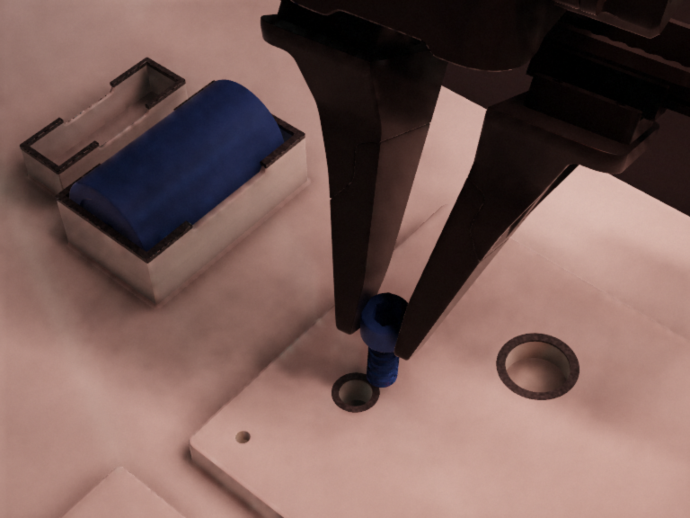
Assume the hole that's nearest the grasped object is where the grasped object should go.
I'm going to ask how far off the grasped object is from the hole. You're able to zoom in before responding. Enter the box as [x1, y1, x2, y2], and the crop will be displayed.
[310, 270, 480, 440]
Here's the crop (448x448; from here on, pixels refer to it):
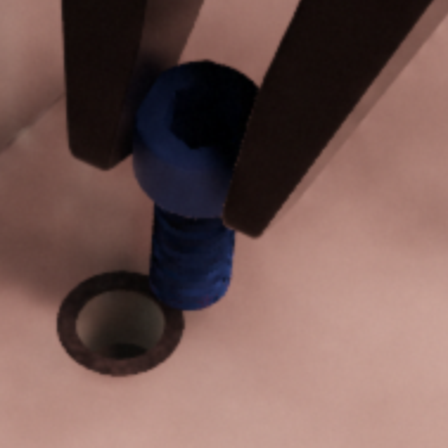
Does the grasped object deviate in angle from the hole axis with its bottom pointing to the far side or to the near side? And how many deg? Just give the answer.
2.9° to the far side
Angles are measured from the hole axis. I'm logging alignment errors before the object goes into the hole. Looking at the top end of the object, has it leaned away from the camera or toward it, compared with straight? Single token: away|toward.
toward
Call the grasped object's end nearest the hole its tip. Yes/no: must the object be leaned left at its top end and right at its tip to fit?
yes
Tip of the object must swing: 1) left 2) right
2
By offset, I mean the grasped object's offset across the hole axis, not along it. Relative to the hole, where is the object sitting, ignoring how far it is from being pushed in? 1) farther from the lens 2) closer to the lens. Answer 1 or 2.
1
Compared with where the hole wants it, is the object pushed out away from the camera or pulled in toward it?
Pushed out
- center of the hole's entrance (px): (120, 322)
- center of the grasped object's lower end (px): (189, 277)
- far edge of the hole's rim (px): (120, 286)
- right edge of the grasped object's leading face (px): (231, 277)
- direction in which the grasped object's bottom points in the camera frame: [-0.02, 0.62, 0.79]
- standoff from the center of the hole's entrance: 4 mm
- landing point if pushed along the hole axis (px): (189, 300)
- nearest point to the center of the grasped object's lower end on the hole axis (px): (119, 299)
